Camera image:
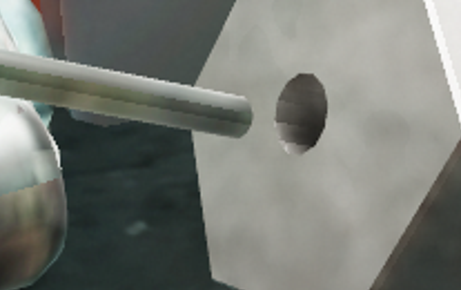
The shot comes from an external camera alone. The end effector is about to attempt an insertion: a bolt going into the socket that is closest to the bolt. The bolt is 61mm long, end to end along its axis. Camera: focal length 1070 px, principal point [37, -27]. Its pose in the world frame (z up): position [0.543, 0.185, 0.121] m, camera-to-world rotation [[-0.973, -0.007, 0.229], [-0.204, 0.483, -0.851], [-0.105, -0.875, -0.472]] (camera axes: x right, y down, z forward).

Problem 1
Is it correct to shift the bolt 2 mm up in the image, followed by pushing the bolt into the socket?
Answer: Yes. It's already straight, so go ahead.

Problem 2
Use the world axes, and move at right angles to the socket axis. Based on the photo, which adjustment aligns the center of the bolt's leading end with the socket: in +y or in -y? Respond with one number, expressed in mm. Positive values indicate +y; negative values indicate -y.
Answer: -1

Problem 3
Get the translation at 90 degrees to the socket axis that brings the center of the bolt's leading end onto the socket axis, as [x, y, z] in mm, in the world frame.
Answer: [-0.4, -0.8, 1.4]

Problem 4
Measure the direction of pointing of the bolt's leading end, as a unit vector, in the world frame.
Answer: [-0.79, -0.41, -0.46]

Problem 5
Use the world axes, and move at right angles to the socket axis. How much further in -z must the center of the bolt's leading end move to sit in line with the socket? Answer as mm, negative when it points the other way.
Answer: -1
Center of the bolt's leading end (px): [243, 118]
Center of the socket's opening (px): [300, 113]
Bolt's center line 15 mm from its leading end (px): [114, 94]
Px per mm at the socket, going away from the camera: 6.0
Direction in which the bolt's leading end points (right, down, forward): [0.90, 0.21, 0.38]
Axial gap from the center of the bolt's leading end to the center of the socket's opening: 7 mm
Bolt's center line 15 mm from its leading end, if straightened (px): [114, 92]
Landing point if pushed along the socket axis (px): [295, 129]
